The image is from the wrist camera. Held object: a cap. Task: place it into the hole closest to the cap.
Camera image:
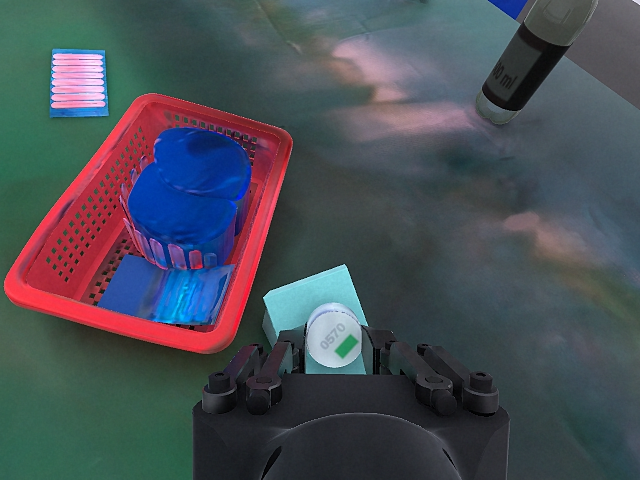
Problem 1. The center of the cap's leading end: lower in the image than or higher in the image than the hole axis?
Higher
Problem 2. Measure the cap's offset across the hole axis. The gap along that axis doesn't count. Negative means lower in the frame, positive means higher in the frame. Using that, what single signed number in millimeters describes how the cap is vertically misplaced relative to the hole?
+8.5 mm
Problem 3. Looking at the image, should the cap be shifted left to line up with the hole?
Yes
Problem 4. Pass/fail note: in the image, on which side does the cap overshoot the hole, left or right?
Right
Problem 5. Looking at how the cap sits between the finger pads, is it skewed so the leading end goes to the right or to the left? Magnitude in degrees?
Right, 1 degree
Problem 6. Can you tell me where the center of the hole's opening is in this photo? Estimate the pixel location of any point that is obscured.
(328, 338)
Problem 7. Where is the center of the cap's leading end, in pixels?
(332, 329)
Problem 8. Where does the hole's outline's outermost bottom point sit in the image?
(328, 365)
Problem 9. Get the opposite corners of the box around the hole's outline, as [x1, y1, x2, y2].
[301, 310, 356, 365]
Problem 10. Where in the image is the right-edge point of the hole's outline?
(356, 338)
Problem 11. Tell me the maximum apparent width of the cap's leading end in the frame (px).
54 px
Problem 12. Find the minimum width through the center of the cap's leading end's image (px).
53 px
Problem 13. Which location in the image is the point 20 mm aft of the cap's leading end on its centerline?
(334, 338)
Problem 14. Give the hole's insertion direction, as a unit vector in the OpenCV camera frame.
[0.01, -0.01, 1.00]
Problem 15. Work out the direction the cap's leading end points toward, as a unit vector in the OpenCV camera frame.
[0.00, -0.02, 1.00]
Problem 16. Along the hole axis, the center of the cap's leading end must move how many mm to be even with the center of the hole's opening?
Unclear when looking along the axis: roughly 0 to 17 mm. A look from the side would settle it.
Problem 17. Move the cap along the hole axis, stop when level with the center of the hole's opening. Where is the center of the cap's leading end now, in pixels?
(332, 324)
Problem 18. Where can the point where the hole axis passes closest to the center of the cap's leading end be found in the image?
(328, 343)
